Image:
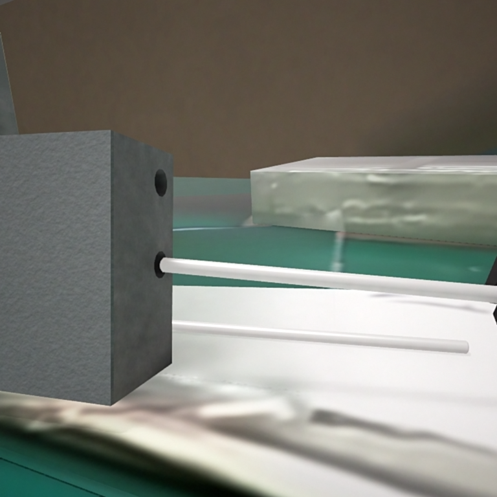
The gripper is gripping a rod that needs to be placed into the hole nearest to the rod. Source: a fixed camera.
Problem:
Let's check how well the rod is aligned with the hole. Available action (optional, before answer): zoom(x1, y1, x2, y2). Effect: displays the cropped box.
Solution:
zoom(110, 200, 250, 340)
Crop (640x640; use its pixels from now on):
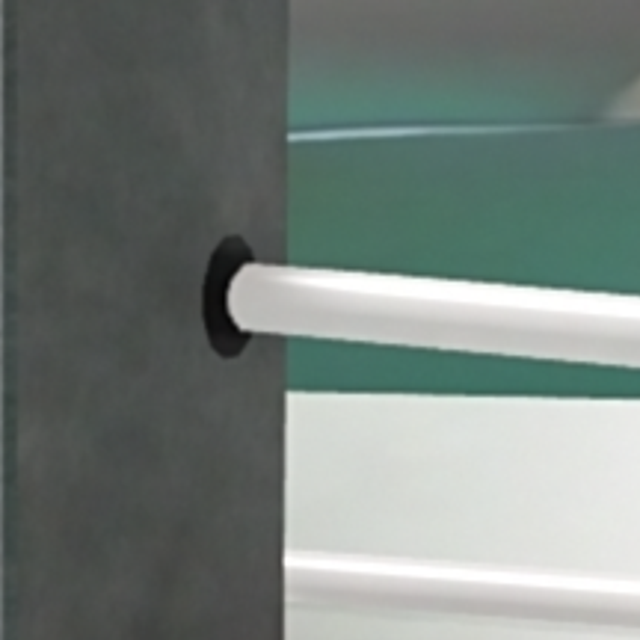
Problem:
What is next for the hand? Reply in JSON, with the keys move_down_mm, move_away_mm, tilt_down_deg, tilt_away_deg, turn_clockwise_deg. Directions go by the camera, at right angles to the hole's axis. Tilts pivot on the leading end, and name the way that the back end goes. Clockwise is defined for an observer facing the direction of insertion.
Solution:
{"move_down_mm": 0.1, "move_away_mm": 4.7, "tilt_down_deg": -3, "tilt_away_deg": -2, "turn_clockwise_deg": 0}
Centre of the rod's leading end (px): (238, 296)
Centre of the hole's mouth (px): (231, 296)
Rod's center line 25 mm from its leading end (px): (579, 326)
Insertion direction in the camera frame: [-0.97, -0.03, 0.26]
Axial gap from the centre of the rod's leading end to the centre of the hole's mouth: 3 mm
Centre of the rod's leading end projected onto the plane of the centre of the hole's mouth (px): (201, 294)
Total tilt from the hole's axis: 3 degrees
